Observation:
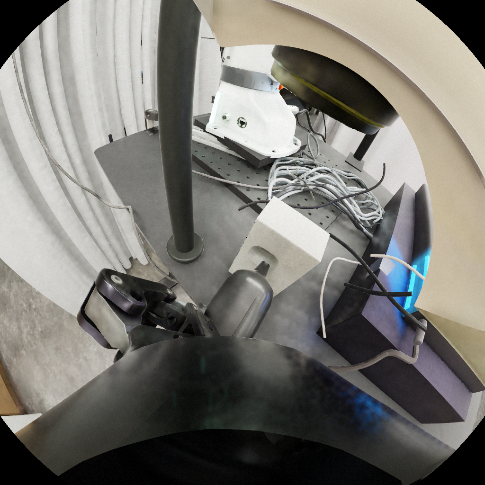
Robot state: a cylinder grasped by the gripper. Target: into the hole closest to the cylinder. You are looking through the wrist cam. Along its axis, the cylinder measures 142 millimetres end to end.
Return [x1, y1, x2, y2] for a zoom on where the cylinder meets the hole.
[190, 190, 330, 330]
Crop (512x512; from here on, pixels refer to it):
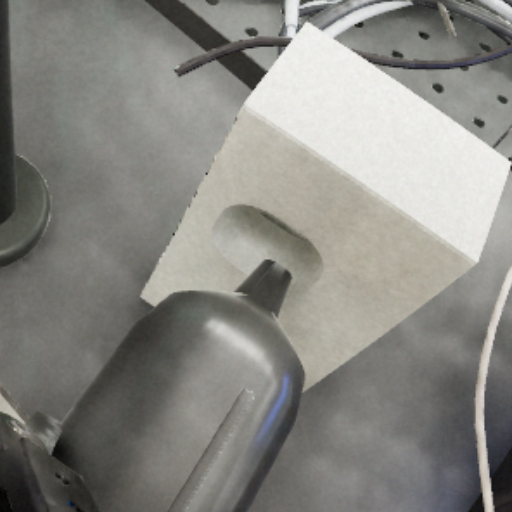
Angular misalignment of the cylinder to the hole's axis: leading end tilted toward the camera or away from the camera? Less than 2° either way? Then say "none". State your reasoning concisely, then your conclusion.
If it were straight, the cylinder would be seen about 57° from end-on
It's seen about 58° from end-on
Its rear end leans 58 - 57 = 1° away from the camera, so its leading end points toward the camera
=> none
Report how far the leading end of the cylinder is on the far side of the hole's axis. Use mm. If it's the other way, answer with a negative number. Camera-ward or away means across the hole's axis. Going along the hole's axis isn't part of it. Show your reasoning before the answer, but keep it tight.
Leading end at (275, 272), hole at (266, 251)
Gap along the axis ≈ 5.8 mm
Pushed straight in, it lands at (284, 256)
Its miss has a component of 4.8 px toward the camera
Scale that way ≈ 2.06 px/mm
Offset = 4.8 / 2.06 = 2.3 mm
=> -2.3
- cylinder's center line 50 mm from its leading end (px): (180, 425)
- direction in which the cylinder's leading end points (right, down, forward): [0.50, -0.67, 0.55]
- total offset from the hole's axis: 5.6 mm
